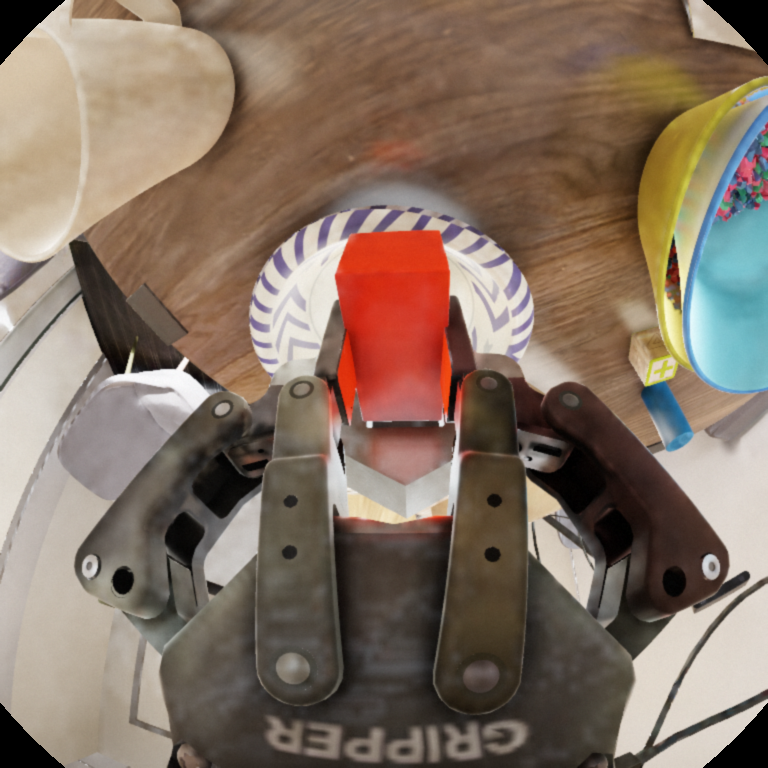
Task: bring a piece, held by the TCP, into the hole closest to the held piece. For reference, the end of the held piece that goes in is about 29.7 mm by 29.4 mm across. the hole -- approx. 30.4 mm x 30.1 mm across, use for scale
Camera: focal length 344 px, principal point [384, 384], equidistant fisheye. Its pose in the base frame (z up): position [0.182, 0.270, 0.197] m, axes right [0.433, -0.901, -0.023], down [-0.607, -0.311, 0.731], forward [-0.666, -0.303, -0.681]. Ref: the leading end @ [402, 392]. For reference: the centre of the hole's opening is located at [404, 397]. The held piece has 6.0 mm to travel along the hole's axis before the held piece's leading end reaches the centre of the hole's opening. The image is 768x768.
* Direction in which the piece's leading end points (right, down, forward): [0.08, 0.70, 0.71]
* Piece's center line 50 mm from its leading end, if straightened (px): [396, 280]
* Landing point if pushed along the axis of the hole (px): [402, 402]
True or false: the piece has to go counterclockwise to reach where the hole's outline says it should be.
True.
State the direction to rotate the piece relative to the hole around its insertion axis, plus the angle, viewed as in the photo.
counterclockwise, 1.6°
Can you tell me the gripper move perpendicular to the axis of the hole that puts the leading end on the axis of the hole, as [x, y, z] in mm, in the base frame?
[0.4, -0.7, -2.7]
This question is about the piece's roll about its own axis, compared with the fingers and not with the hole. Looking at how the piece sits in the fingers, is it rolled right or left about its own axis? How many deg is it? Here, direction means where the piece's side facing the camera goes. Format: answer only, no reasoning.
Left, 1.6 degrees
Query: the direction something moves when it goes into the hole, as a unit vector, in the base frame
[-0.87, -0.49, 0.00]
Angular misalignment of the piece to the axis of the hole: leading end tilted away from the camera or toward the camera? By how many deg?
Toward, 1.2 degrees
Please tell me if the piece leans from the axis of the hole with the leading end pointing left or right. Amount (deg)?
Right, 0.6 degrees
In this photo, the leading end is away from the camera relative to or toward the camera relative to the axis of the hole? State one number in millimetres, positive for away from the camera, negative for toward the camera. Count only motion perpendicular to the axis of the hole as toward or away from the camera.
-3
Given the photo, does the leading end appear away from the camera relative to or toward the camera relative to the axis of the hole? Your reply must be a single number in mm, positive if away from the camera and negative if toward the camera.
-3
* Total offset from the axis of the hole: 3 mm
